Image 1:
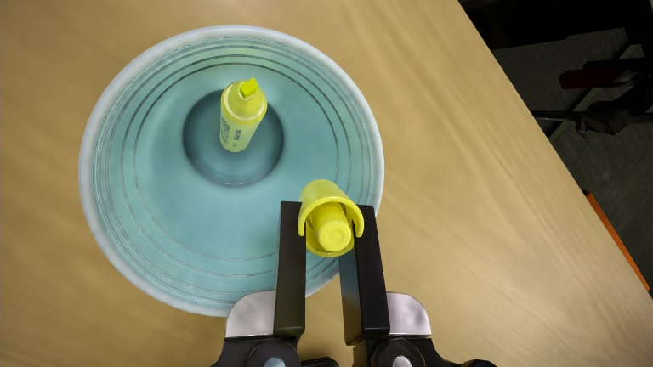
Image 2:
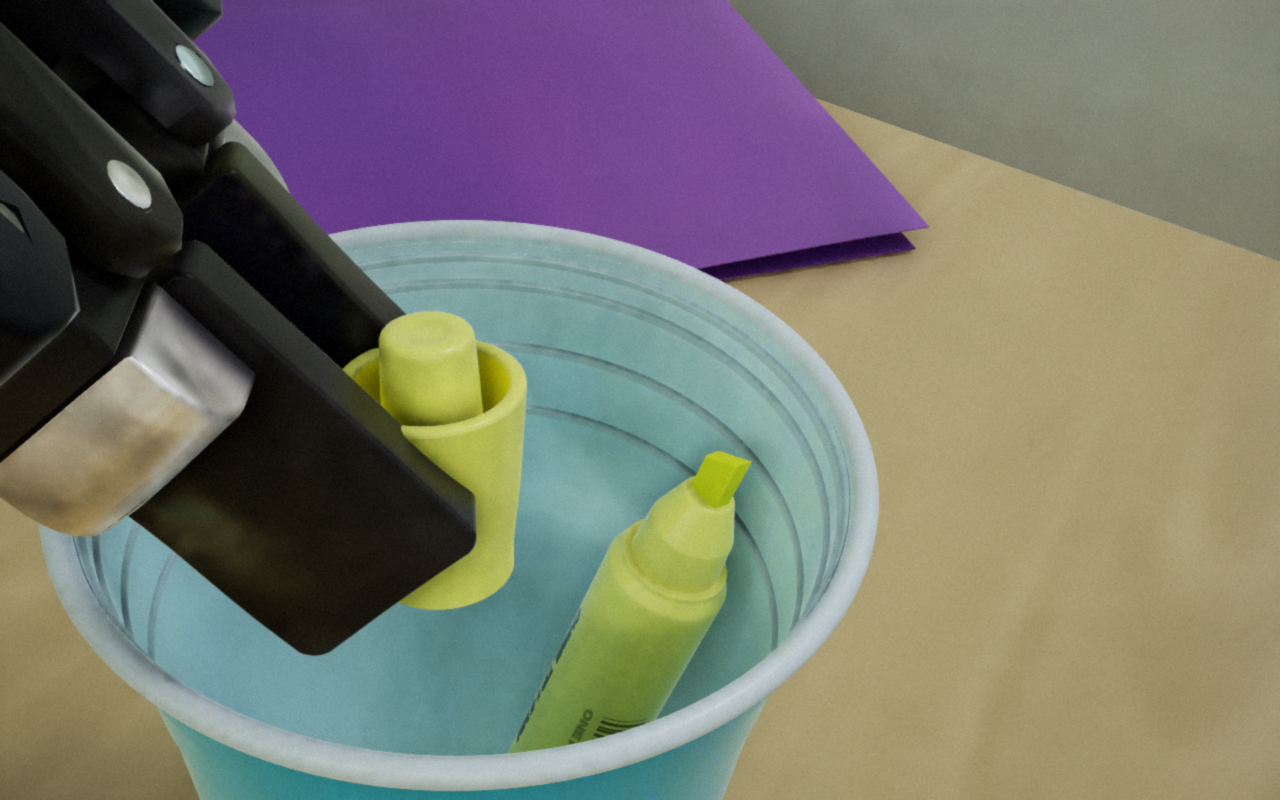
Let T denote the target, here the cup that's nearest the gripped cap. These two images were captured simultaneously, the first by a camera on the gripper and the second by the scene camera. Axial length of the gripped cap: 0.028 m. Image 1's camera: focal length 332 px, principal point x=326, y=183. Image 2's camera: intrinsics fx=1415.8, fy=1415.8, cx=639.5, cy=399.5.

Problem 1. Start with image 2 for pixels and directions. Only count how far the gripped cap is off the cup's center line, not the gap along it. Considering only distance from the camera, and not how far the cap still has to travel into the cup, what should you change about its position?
Move it farther from the camera

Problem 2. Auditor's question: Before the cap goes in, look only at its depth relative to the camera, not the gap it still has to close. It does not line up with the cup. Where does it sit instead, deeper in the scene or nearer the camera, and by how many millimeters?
Nearer the camera, 23.2 mm

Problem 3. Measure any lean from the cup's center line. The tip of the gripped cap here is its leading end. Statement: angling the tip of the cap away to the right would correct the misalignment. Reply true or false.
false

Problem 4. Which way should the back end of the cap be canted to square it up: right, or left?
It should be canted right.

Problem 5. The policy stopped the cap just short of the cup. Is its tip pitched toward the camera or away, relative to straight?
Its tip is pitched toward the camera.

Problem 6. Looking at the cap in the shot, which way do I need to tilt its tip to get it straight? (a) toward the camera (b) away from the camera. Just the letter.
b

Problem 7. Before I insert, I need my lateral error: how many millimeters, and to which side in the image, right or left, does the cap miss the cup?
3.3 mm, left
